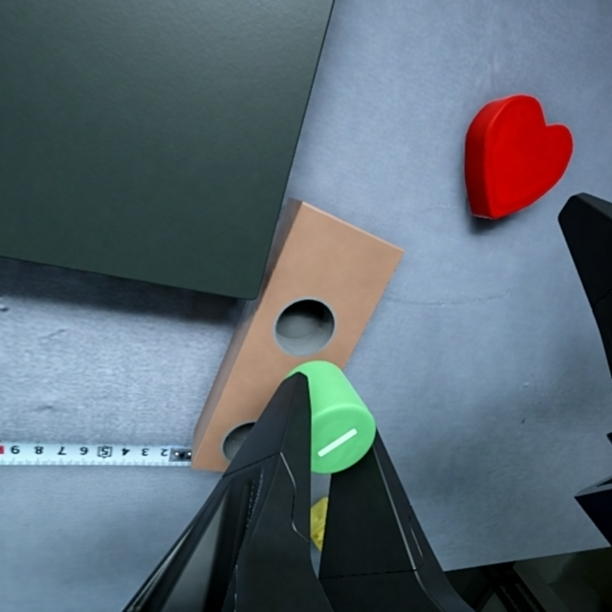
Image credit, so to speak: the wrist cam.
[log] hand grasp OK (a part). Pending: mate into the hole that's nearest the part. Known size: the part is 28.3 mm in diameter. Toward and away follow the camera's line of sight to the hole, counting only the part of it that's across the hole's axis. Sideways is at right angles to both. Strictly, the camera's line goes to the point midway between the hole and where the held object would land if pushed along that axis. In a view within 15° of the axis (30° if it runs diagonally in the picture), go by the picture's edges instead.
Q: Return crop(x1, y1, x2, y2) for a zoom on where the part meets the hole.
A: crop(200, 270, 420, 490)
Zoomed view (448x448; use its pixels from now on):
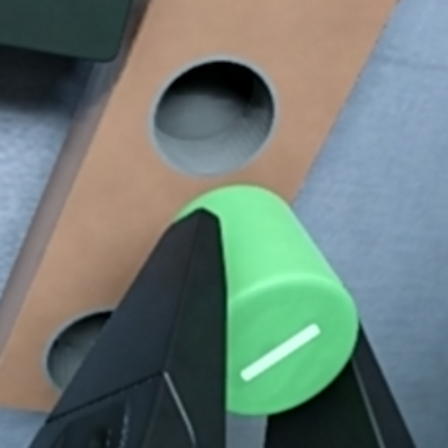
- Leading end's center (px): [227, 245]
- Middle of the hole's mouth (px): [215, 118]
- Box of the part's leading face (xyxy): [157, 182, 294, 303]
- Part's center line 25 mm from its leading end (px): [272, 336]
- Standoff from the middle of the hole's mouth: 30 mm
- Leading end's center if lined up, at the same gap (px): [255, 186]
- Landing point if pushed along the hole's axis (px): [193, 169]
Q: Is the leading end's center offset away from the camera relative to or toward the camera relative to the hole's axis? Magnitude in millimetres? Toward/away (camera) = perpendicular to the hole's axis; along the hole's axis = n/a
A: Away, 9 mm
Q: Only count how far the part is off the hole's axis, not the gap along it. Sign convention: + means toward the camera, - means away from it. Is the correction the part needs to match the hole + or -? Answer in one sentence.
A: The correction is +.
